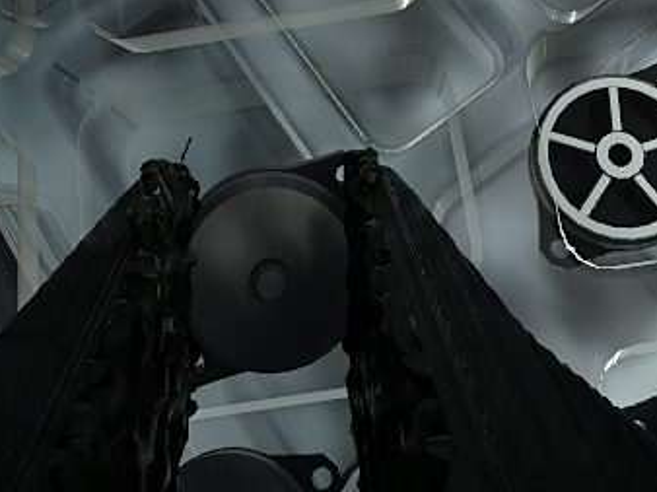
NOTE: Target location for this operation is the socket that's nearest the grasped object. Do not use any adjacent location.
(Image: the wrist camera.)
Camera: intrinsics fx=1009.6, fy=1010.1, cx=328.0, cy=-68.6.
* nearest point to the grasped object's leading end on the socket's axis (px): (269, 181)

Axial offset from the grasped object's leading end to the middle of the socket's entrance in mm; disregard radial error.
Hard to tell from nearly end-on: about 0 to 11 mm. A side view would settle it.
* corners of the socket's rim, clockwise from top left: (82, 101), (447, 42), (494, 289), (90, 350)

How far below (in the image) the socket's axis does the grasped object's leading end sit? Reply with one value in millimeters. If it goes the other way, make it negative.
8

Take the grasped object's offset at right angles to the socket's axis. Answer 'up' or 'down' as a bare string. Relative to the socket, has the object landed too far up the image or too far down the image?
down

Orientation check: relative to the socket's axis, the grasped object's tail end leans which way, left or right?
right

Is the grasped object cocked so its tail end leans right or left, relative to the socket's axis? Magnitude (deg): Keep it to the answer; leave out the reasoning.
9° right
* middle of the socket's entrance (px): (276, 190)
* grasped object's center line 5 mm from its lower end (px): (270, 274)
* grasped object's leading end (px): (270, 262)
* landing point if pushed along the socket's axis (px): (278, 267)

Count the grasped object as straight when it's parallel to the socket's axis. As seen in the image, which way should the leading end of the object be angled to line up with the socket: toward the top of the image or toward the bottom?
bottom

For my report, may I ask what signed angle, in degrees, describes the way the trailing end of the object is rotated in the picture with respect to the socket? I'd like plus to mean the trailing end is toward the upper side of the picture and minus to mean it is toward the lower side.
-19°
